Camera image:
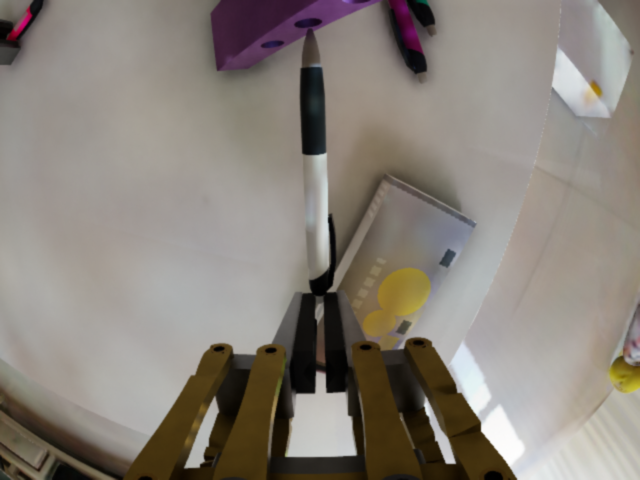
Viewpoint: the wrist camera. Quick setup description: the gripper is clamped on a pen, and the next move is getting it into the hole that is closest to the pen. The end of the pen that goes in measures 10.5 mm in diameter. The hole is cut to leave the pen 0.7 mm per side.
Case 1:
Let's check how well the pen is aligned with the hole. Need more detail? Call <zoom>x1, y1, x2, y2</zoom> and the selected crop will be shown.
<zoom>240, 0, 370, 130</zoom>
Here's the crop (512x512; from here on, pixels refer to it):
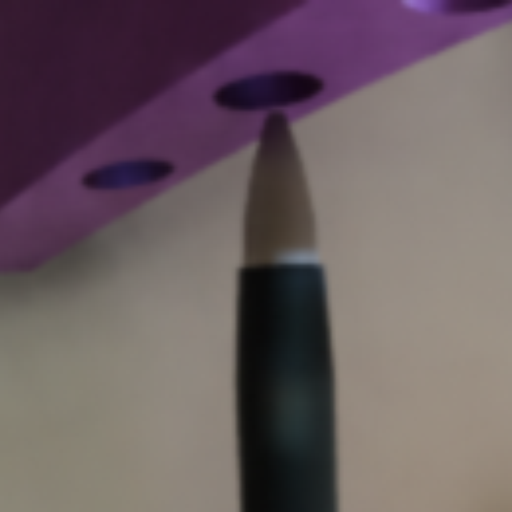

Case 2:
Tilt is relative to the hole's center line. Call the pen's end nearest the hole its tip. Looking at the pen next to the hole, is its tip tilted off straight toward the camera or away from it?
Its tip is tilted off toward the camera.

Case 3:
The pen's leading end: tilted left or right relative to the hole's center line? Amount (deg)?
Right, 6.0°

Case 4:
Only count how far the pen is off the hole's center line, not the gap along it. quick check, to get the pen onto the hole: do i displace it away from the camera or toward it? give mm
away from the camera, 3 mm

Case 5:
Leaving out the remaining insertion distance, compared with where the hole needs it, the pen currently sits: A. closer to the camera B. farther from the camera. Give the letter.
A

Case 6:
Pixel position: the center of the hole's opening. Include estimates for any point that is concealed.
[268, 91]

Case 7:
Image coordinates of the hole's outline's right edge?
[324, 84]

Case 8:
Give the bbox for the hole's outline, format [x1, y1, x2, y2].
[213, 72, 323, 109]

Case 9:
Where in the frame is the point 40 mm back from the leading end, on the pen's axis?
[287, 469]

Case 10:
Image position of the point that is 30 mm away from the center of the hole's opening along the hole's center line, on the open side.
[305, 345]

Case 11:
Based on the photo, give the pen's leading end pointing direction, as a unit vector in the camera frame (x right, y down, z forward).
[-0.03, -0.88, -0.48]

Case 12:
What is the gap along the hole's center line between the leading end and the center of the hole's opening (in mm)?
4 mm

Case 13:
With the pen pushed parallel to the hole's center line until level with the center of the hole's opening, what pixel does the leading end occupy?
[271, 81]

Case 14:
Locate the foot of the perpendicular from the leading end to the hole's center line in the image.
[273, 121]
